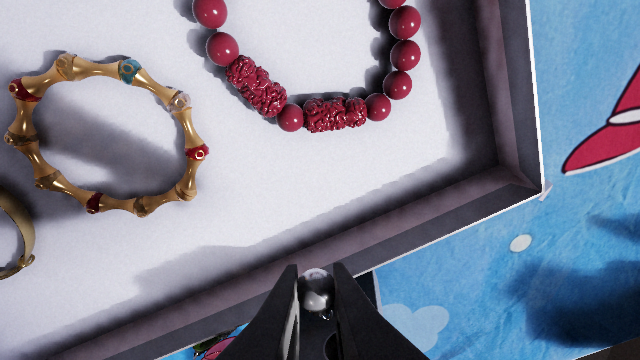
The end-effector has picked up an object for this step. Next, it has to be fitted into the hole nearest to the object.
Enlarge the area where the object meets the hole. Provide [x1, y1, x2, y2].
[260, 220, 400, 360]
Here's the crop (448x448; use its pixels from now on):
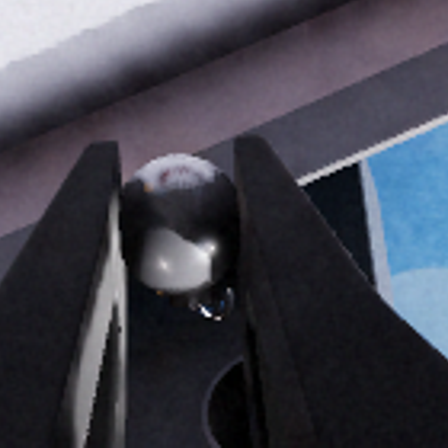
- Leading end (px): (218, 318)
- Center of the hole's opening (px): (260, 404)
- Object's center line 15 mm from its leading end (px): (182, 230)
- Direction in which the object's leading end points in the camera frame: [0.26, 0.82, 0.51]
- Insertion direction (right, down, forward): [0.29, 0.84, 0.45]
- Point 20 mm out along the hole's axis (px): (217, 304)
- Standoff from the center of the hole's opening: 28.8 mm
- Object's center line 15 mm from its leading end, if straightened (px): (177, 224)
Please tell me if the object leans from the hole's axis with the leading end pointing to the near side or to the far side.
Far side
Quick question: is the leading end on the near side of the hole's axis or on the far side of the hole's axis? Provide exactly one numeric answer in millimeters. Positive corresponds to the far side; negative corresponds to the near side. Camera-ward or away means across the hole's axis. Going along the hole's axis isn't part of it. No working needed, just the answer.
-9.7
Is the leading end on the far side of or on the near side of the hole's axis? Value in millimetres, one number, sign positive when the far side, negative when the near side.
-9.7
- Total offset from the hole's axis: 9.7 mm
